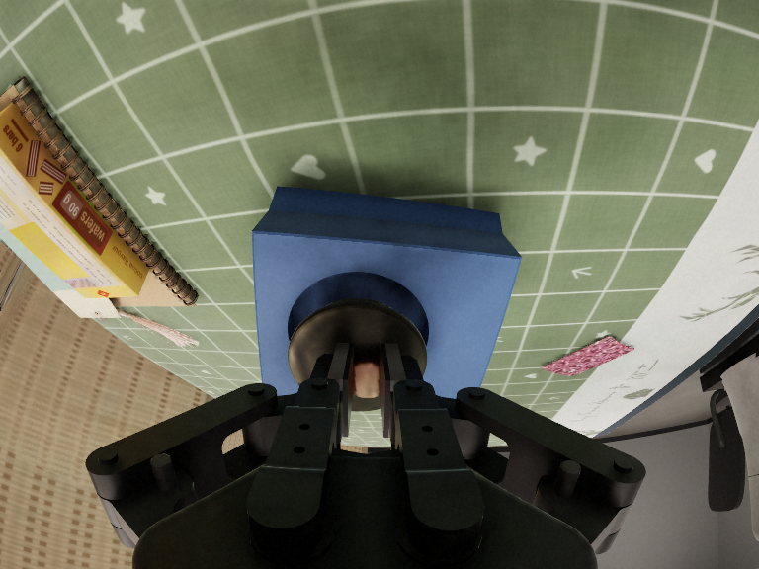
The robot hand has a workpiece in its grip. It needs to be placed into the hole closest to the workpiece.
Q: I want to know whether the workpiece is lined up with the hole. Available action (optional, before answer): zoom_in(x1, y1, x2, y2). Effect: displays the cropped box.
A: zoom_in(190, 150, 480, 440)
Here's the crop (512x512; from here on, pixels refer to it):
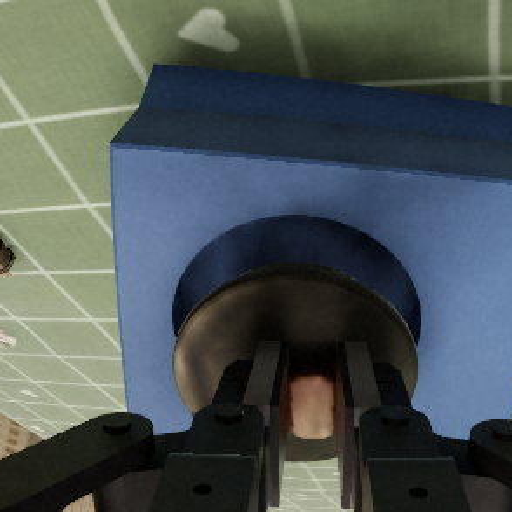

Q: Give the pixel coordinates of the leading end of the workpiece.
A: (296, 343)

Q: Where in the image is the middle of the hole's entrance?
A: (296, 328)

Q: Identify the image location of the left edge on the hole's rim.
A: (172, 320)

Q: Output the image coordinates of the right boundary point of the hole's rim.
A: (420, 334)

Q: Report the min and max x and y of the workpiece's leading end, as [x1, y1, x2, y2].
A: [201, 260, 392, 413]

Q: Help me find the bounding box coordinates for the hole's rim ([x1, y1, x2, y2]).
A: [172, 215, 421, 419]

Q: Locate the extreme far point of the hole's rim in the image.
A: (291, 419)

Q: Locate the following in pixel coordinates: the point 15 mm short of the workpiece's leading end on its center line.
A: (294, 382)

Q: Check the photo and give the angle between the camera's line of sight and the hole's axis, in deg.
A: 36

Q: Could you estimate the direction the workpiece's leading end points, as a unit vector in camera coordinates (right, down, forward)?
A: [-0.02, -0.48, 0.88]

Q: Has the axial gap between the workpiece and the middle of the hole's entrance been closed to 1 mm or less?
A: Yes

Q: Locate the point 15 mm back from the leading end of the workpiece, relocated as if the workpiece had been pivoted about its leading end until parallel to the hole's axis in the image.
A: (294, 381)

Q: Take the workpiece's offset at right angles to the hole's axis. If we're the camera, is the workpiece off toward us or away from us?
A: away from us

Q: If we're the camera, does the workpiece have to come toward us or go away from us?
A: toward us

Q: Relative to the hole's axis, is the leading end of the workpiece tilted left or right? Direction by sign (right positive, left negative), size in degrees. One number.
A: 0
